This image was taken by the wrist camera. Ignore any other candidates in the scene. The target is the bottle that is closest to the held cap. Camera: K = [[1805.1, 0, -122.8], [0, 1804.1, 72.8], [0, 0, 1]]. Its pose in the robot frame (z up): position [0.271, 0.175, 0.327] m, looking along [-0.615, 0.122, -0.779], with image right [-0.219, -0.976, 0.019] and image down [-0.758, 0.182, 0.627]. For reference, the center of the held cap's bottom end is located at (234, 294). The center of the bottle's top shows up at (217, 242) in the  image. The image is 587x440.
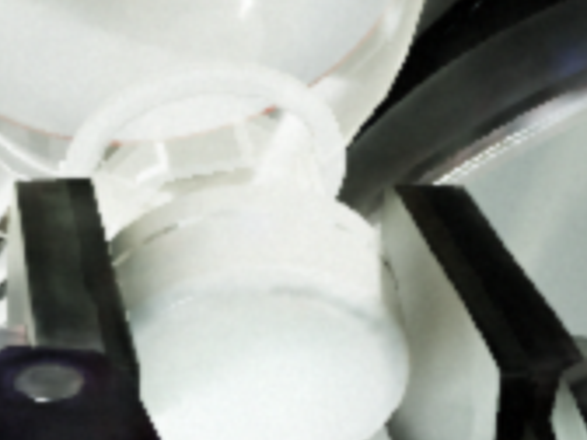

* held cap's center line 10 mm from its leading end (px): (251, 377)
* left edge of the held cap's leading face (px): (81, 323)
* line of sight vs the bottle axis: 45°
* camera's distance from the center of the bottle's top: 18.2 cm
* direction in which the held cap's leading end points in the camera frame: [0.01, -0.63, 0.77]
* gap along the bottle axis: 12.4 mm
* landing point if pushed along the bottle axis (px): (212, 201)

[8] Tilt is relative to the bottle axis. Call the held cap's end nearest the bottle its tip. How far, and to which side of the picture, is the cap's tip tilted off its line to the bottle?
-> 2° to the right

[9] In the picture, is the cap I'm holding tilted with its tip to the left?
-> No

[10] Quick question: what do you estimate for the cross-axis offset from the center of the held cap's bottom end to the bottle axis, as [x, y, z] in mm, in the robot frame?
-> [-5.6, 0.1, 0.0]

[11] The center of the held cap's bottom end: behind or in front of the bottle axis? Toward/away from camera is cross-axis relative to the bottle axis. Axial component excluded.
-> in front

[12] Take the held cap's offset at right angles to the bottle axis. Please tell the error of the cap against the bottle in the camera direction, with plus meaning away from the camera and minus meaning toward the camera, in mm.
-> -5.5 mm

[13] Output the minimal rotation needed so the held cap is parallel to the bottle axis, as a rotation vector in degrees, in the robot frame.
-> [2, 0, 0]

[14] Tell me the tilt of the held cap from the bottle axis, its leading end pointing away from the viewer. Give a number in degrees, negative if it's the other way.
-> 0

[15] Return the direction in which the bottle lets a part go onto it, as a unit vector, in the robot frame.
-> [0.00, 0.00, -1.00]
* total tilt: 2°
